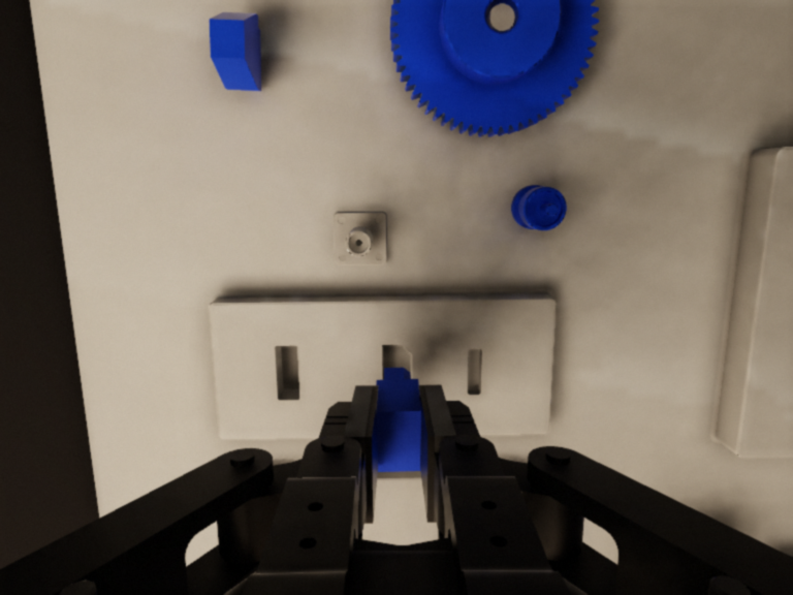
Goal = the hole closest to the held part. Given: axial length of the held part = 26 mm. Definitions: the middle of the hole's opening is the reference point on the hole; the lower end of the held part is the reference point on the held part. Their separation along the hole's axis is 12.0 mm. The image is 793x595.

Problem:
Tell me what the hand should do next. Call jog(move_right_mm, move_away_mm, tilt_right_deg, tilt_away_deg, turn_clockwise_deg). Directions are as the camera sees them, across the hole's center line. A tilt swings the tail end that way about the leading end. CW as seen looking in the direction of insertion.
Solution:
jog(0.2, -1.9, 2, -13, 0)
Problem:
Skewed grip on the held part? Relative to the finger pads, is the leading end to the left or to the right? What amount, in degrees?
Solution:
0 deg
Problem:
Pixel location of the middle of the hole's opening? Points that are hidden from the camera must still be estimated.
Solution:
(397, 371)
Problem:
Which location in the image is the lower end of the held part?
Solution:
(397, 389)
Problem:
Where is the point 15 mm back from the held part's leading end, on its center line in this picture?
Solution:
(398, 418)
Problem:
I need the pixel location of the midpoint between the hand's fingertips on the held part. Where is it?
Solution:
(398, 426)
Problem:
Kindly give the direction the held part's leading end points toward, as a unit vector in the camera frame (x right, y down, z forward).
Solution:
[-0.01, -0.42, 0.91]
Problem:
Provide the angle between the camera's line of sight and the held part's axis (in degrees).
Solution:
34
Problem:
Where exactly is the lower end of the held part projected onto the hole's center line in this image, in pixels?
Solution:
(398, 383)
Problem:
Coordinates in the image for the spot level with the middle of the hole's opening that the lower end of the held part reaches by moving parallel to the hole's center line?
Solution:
(397, 376)
